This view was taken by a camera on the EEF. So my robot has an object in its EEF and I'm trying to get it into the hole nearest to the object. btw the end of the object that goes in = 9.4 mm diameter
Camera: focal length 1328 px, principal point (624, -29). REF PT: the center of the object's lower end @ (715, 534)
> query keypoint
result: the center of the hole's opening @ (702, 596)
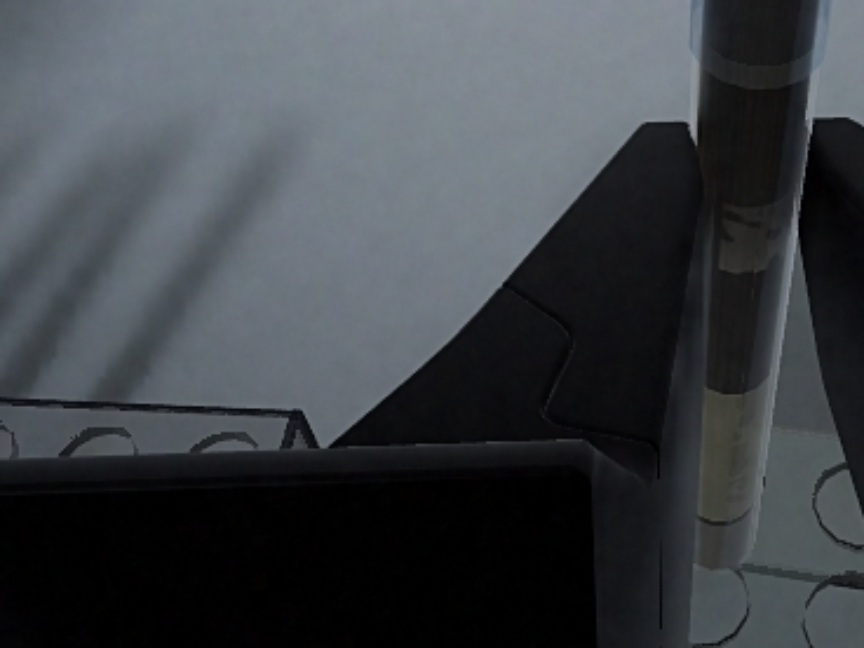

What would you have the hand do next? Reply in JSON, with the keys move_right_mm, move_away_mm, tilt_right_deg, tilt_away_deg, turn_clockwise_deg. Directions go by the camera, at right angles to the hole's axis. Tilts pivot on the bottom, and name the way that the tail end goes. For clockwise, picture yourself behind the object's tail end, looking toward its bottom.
{"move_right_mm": -2.6, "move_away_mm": 0.7, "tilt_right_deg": -5, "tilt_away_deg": 3, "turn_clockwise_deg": 0}

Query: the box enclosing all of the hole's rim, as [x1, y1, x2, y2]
[657, 551, 747, 644]

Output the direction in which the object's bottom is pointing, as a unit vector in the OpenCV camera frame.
[0.01, 0.72, 0.70]

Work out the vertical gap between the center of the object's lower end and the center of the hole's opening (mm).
18.3 mm

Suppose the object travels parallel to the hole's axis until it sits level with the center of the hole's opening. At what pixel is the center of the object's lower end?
(723, 600)

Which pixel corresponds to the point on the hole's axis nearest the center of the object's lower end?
(692, 531)

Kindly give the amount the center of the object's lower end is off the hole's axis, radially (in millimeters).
2.7 mm
